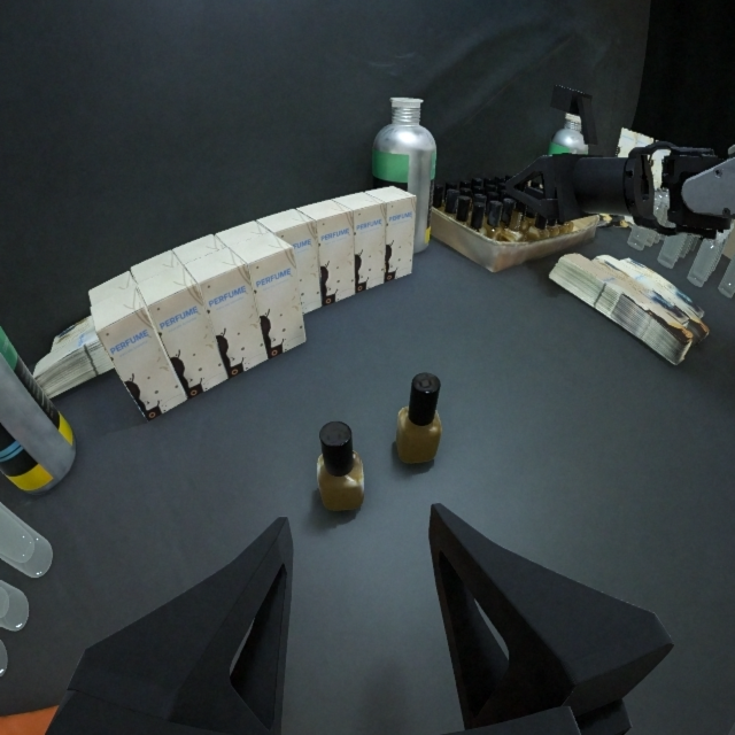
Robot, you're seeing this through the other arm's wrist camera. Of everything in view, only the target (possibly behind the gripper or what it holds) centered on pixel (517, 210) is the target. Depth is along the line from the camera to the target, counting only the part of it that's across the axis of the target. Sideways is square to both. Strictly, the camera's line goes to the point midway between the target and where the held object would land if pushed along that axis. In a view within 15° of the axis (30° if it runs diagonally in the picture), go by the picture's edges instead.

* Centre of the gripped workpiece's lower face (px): (516, 199)
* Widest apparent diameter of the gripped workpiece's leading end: 13 px
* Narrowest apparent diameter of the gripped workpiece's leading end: 4 px
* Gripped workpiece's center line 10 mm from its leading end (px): (517, 191)
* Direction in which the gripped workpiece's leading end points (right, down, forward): [0.00, 0.69, 0.72]
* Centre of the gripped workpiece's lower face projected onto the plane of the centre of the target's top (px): (514, 209)

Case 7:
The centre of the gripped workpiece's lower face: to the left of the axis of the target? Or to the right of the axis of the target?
Left

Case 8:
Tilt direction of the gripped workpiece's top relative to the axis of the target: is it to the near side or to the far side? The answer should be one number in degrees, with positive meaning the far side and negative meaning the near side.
-1

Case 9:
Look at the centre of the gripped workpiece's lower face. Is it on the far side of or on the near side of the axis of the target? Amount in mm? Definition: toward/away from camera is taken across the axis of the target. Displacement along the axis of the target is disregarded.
Unclear from this view: somewhere between 14.0 mm to the near side and 5.0 mm to the far side. A closer look or another angle would help.
